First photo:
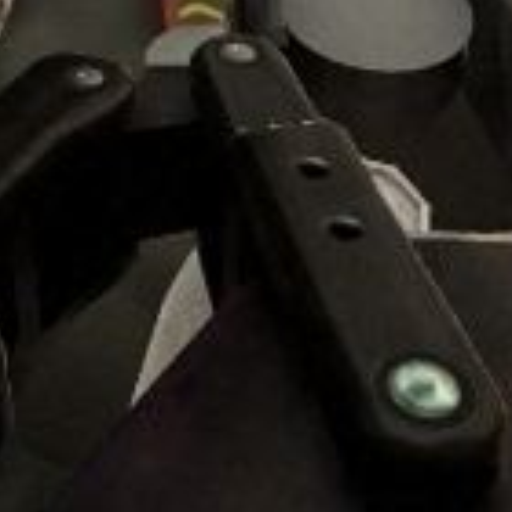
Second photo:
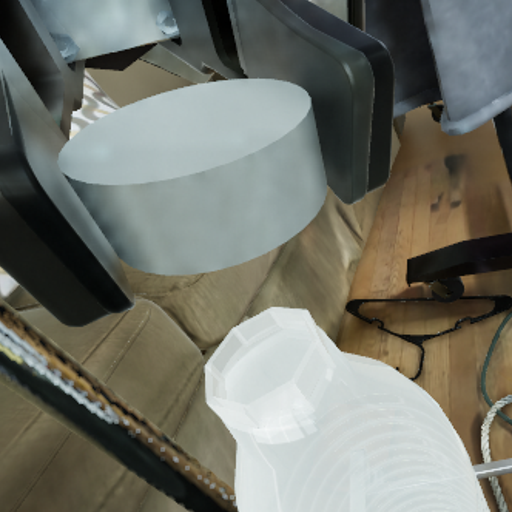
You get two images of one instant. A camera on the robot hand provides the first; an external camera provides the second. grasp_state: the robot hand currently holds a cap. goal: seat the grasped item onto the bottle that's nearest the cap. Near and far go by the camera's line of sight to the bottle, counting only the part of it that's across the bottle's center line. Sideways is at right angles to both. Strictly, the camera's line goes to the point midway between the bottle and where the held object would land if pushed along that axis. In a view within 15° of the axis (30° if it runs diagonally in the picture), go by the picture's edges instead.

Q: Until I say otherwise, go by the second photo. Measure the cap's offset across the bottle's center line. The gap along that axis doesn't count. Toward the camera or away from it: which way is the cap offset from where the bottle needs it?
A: Toward
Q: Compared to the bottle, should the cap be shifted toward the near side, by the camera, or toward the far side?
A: Toward the far side, 7 mm.
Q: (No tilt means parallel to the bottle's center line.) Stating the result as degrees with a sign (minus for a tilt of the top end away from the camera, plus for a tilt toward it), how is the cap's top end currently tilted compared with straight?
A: +10°
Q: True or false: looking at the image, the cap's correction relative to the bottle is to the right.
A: False
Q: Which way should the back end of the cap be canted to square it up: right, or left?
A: It should be canted left.
